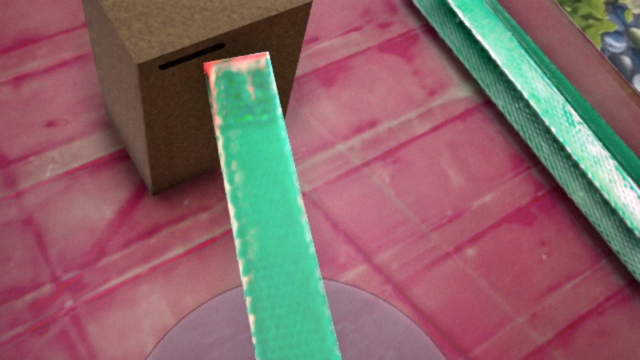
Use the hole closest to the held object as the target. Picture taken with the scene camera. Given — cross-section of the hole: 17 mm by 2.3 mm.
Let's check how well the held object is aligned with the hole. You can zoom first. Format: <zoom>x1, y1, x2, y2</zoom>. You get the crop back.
<zoom>130, 0, 420, 290</zoom>
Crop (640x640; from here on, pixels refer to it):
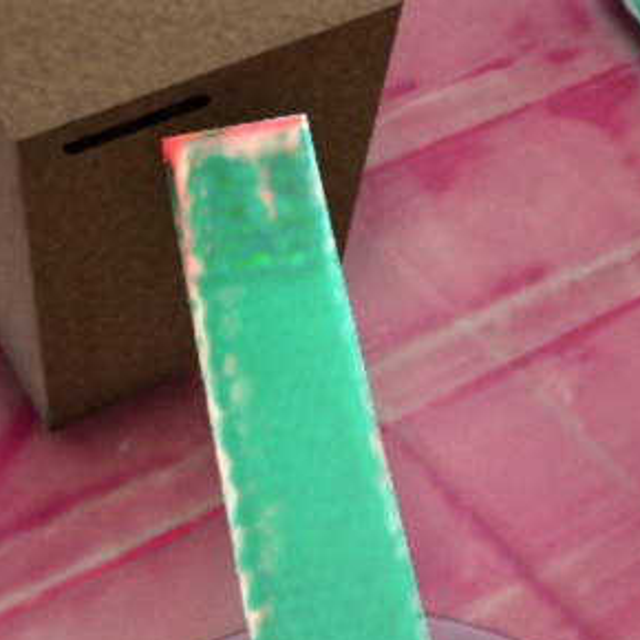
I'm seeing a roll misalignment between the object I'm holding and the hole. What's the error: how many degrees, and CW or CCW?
6° CCW
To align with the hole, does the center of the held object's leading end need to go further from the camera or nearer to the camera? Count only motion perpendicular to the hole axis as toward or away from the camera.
nearer
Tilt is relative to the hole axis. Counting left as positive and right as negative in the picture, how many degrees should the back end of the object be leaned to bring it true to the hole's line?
-16°
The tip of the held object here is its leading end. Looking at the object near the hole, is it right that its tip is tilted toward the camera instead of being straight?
No
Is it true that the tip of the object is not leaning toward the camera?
Yes
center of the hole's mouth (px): [138, 124]
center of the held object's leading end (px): [233, 128]
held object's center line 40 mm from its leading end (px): [316, 467]
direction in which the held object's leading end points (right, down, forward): [-0.25, -0.87, 0.43]
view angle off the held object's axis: 52 degrees
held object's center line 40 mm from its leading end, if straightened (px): [435, 433]
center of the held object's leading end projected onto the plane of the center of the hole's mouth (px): [211, 93]
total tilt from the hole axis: 18 degrees
